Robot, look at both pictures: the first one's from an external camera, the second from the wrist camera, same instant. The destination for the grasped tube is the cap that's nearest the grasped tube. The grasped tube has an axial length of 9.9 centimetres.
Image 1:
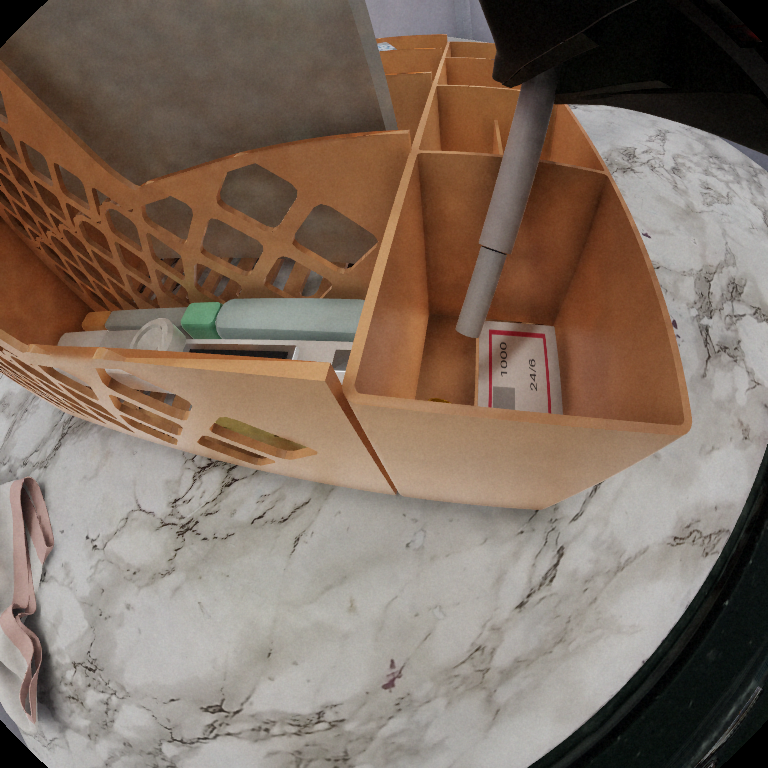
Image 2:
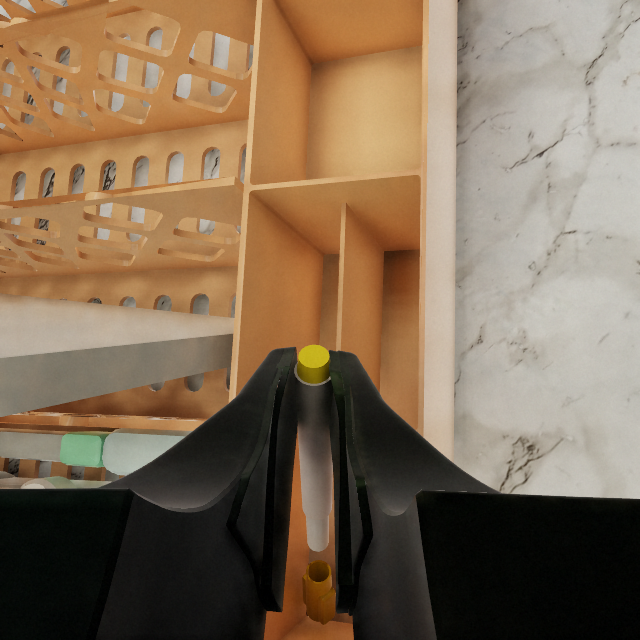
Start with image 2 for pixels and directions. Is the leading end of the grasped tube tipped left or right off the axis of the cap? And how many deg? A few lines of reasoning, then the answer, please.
Leading end at x=318, y=541
50 mm back along its center line: x=316, y=466
If it were straight, that would be at x=317, y=444
The difference has a component of 1.1 px left
At about 3.35 px/mm, that's 1.1 / 3.35 = 0.3 mm
Its back end leans asin(0.3 / 50) = 0° that way
=> 0°
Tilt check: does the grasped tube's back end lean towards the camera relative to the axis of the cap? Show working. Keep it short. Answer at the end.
Leading end at x=318, y=541
50 mm back along its center line: x=316, y=466
If it were straight, that would be at x=317, y=444
The difference has a component of 20.7 px towards the camera
At about 2.61 px/mm, that's 20.7 / 2.61 = 7.9 mm
Its back end leans asin(7.9 / 50) = 9° that way, so its leading end points away from the camera
=> yes
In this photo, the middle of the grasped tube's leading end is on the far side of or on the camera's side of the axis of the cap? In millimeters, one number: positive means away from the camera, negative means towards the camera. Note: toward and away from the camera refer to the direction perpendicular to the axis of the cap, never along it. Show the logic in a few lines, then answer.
Image 2: leading end at x=318, y=541, cap at x=318, y=571
Image 1: leading end at x=467, y=332, cap at x=442, y=404
Let g be the gap along the axis, d the offset away from image 2's camera, and s the offset to the right in image 2
s ≈ -0.1 mm
In image 2 it looks 10.0 mm out along the axis: 0.5 g + 0.86 d = 10.0
In image 1 it looks 22.6 mm out along the axis: 0.93 g + 0.34 d + 0.11 s = 22.6
Solving: g = 25.5 mm, d = -3.2 mm
=> -3.2
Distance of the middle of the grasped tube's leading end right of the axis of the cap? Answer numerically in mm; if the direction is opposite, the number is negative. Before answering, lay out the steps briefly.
Leading end at x=318, y=541, cap at x=318, y=571
Gap along the axis ≈ 25.4 mm
Pushed straight in, it lands at x=318, y=579
Its miss has a component of 0.4 px left
Scale that way ≈ 2.61 px/mm
Offset = 0.4 / 2.61 = 0.2 mm
=> -0.2
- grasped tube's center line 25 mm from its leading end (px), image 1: x=493, y=251
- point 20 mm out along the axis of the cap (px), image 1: x=460, y=346
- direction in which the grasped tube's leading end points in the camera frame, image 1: [-0.22, 0.84, 0.49]
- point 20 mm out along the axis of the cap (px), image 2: x=318, y=541
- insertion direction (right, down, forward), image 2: [0.00, 0.81, 0.59]
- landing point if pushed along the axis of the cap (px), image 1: x=443, y=408
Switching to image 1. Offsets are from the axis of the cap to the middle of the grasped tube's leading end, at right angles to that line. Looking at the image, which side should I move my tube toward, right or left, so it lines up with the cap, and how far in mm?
Left, 0.9 mm
